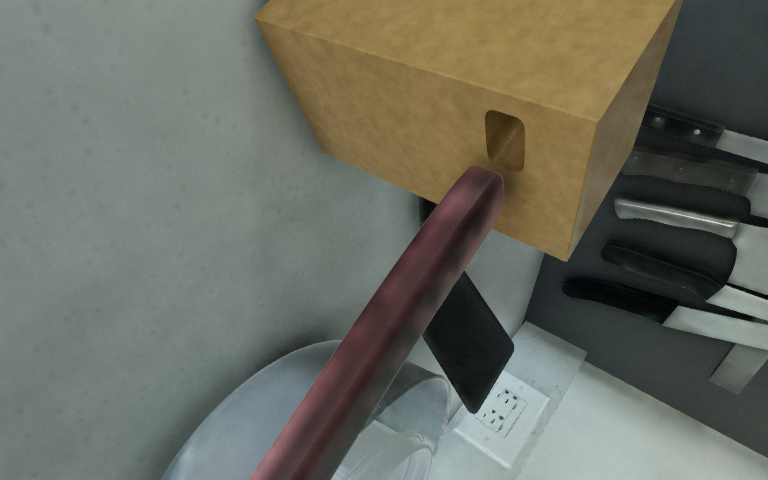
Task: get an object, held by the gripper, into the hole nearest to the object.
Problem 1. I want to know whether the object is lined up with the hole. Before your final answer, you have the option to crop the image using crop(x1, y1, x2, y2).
crop(220, 30, 670, 480)
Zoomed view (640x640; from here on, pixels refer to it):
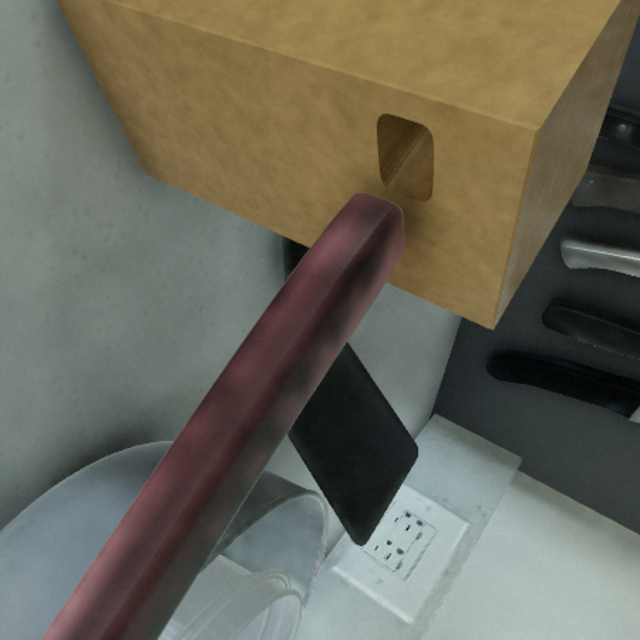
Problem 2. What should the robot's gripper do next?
Swing the object's tail end 4° closer to the camera, pivoting on its leading end. Shift the object 2.7 mm left and 3.3 mm farther from the camera. Then guide it straight in.
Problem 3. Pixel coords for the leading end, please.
(387, 212)
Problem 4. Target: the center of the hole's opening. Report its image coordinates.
(405, 160)
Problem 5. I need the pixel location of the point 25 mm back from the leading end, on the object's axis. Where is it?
(306, 330)
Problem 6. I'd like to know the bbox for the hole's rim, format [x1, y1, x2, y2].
[376, 114, 433, 201]
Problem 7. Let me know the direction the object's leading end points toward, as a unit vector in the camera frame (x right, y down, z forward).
[0.58, -0.79, 0.22]
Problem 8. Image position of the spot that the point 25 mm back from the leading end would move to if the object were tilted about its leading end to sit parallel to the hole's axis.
(308, 327)
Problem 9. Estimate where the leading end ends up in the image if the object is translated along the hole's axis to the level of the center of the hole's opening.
(424, 159)
